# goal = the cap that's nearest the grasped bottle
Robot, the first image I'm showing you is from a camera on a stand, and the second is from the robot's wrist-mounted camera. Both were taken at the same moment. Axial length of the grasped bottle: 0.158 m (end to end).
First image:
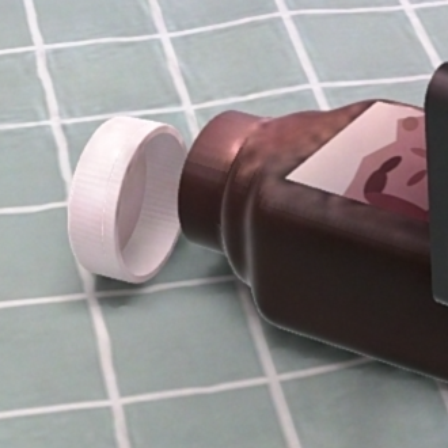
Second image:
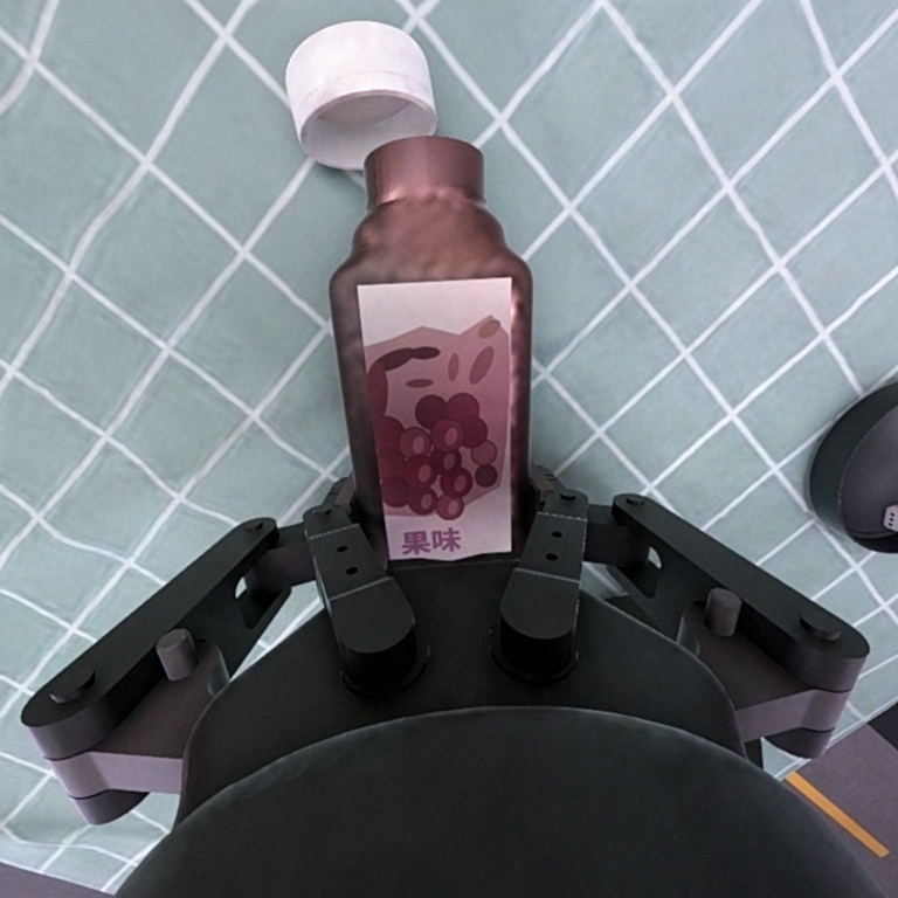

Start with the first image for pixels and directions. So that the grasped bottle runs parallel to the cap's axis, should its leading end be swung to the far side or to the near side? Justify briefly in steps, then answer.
If it were straight, the grasped bottle would be seen about 66° from end-on
It's seen about 60° from end-on
Its back end leans 66 - 60 = 6° to the near side, so its leading end points to the far side
=> Near side

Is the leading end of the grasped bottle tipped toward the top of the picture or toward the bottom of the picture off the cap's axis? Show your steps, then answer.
Leading end at (217, 178)
50 mm back along its center line: (387, 229)
If it were straight, that would be at (399, 217)
The difference has a component of 13.9 px toward the bottom of the picture
At about 4.11 px/mm, that's 13.9 / 4.11 = 3.4 mm
Its back end leans asin(3.4 / 50) = 4° that way, so its leading end points toward the top of the picture
=> Up

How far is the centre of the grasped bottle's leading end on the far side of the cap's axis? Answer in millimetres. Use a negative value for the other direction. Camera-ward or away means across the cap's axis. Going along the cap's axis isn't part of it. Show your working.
The first image: leading end at (217, 178), cap at (153, 204)
The second image: leading end at (424, 167), cap at (370, 136)
Let g be the gap along the axis, d the offset away from the first image's camera, and s the offset downward in the first image
s ≈ -10.0 mm
In the first image it looks 14.5 mm out along the axis: 0.9 g + 0.43 d = 14.5
In the second image it looks 14.1 mm across the axis (right is positive): 0.85 d - 0.53 s = 14.1
Solving: g = 11.2 mm, d = 10.4 mm
=> 10.4
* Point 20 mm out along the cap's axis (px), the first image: (223, 220)
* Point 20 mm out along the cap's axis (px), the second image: (385, 212)
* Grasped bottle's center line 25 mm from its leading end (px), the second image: (430, 259)
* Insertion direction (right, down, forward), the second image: [-0.18, -0.94, -0.30]
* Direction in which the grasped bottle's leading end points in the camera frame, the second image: [-0.06, -0.96, -0.29]
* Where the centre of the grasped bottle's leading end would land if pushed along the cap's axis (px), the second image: (416, 122)
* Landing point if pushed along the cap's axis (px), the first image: (178, 169)
